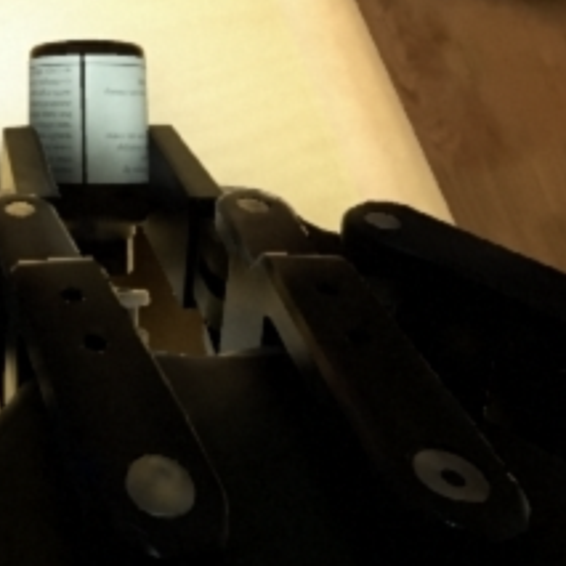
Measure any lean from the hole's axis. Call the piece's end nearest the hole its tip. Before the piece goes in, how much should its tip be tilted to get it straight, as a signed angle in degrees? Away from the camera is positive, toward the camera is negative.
-8°

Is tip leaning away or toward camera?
away

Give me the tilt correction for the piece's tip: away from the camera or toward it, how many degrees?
Toward the camera, 8°
